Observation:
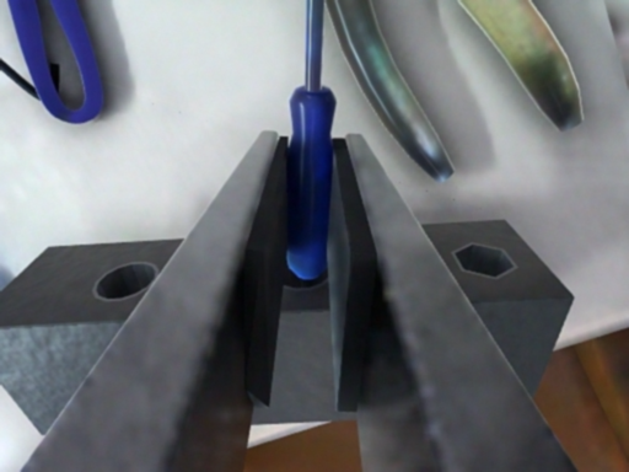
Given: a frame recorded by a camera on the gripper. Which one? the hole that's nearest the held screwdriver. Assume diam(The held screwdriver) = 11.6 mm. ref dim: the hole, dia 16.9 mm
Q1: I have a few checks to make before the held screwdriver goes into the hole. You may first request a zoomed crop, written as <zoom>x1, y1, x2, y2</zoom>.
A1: <zoom>150, 90, 410, 350</zoom>
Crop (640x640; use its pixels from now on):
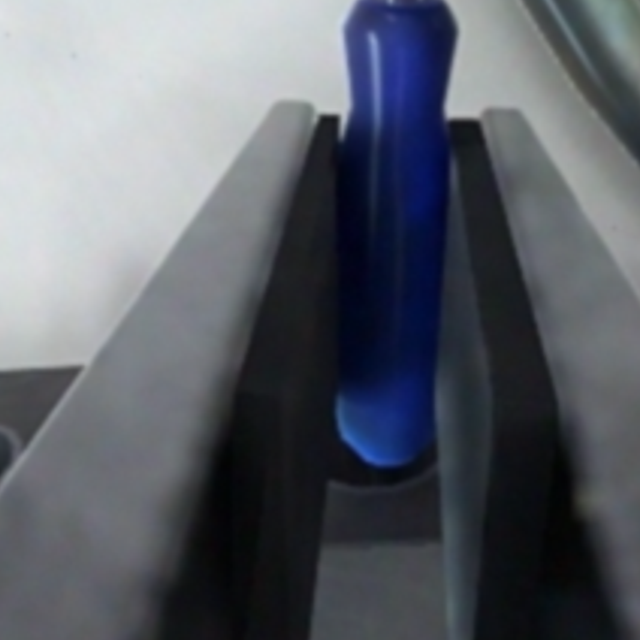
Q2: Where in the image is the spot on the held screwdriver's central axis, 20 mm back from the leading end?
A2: (392, 301)
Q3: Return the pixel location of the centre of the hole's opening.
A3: (376, 442)
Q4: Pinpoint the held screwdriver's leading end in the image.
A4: (388, 440)
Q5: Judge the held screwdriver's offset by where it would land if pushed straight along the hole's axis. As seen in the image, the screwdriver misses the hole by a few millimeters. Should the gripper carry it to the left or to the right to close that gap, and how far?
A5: To the left, 1 mm
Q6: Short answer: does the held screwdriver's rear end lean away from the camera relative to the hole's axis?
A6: No
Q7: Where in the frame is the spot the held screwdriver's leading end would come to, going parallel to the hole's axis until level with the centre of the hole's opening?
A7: (390, 468)
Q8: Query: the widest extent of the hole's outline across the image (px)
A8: 138
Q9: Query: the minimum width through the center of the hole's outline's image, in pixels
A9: 82
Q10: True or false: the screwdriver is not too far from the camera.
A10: True
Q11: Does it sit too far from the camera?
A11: No.
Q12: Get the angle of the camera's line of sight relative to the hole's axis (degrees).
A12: 53
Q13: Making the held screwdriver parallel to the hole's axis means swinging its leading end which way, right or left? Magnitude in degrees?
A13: 5° right
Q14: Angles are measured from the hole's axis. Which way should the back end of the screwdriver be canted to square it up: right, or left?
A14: It should be canted left.
